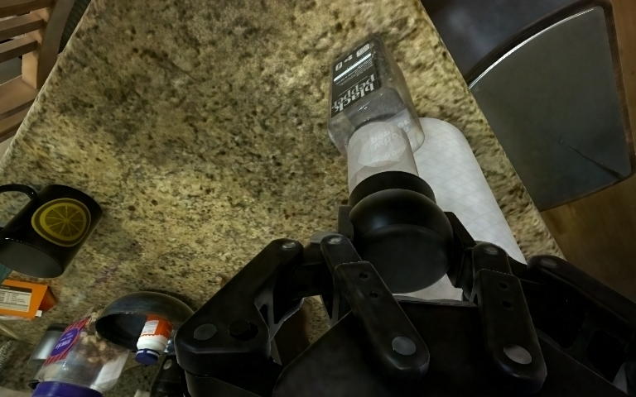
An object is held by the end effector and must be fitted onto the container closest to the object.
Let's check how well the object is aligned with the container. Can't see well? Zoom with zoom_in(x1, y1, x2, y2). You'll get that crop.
zoom_in(320, 120, 510, 310)
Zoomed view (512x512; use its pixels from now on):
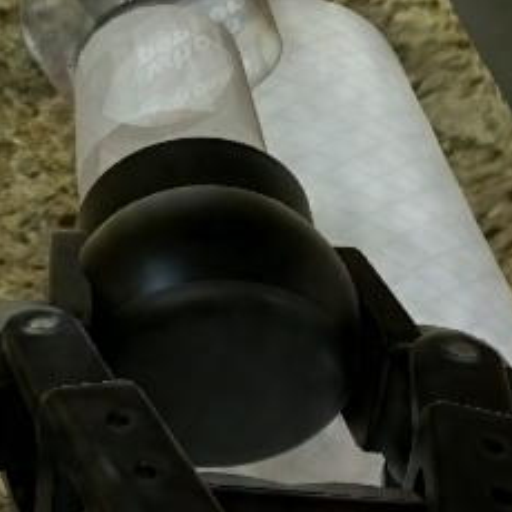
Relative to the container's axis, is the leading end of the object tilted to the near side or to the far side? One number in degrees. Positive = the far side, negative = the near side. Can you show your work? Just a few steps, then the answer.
If it were straight, the object would be seen about 46° from end-on
It's seen about 39° from end-on
Its rear end leans 46 - 39 = 7° to the near side, so its leading end points to the far side
So: 7
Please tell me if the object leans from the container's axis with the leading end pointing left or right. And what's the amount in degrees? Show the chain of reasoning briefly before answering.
Leading end at x=190, y=232
30 mm back along its center line: x=205, y=337
If it were straight, that would be at x=209, y=349
The difference has a component of 2.6 px left
At about 5.66 px/mm, that's 2.6 / 5.66 = 0.5 mm
Its rear end leans asin(0.5 / 30) = 1° that way, so its leading end points right
So: 1 deg right
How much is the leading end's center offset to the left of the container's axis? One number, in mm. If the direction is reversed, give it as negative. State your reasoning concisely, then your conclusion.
Leading end at x=190, y=232, container at x=172, y=185
Gap along the axis ≈ 14.7 mm
Pushed straight on, it lands at x=183, y=185
Its miss has a component of 10.0 px right
Scale that way ≈ 4.65 px/mm
Offset = 10.0 / 4.65 = 2.2 mm
So: -2.2
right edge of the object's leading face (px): x=310, y=216
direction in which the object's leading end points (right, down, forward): [0.09, -0.61, 0.79]
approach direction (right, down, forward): [0.05, -0.69, 0.72]
